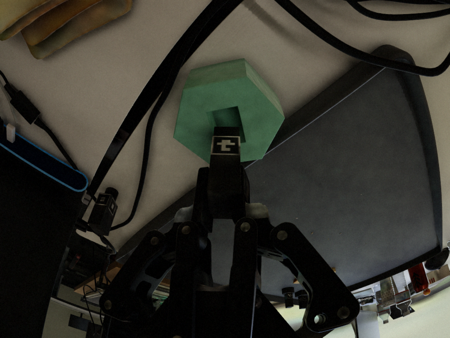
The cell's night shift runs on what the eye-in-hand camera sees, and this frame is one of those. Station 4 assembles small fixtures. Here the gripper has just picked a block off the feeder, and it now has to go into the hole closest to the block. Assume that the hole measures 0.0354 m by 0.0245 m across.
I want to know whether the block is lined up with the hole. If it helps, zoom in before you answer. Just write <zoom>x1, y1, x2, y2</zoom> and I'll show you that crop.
<zoom>140, 50, 330, 240</zoom>
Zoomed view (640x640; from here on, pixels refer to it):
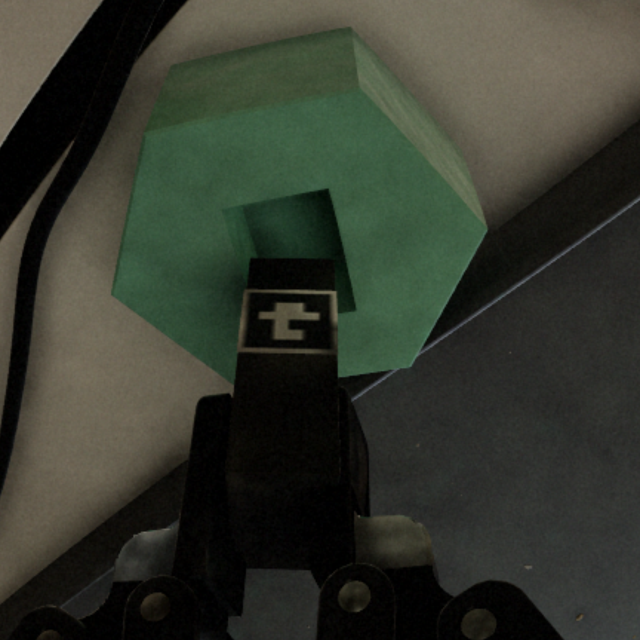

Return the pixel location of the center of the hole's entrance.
(292, 261)

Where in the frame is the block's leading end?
(291, 291)

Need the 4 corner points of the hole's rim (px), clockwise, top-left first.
(220, 208), (329, 188), (357, 311), (259, 326)

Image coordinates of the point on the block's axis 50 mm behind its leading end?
(285, 453)

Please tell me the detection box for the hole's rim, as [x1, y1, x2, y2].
[220, 188, 357, 326]

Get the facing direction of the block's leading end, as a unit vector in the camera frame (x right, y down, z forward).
[0.03, -0.72, 0.69]

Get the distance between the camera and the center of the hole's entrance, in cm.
18.0 cm

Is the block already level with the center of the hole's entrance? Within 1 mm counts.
yes

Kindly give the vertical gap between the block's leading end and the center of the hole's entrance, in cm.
0.05 cm

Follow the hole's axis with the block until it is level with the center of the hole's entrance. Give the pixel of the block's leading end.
(291, 290)

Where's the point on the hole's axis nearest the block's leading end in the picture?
(292, 263)

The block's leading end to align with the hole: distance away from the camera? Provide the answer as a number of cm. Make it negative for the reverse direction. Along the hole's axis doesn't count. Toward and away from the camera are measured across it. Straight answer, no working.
-0.83

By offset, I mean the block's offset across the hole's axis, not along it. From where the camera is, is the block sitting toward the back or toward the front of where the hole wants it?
back

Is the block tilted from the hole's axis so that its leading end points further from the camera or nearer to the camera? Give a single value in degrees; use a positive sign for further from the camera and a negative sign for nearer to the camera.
0

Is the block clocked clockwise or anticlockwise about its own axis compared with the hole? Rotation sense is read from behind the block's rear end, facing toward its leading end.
clockwise

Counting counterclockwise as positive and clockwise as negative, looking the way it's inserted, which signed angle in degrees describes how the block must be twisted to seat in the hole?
14°

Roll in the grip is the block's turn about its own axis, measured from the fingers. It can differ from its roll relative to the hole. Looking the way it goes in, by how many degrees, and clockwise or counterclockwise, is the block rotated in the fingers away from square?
It's rotated 14° clockwise away from square.
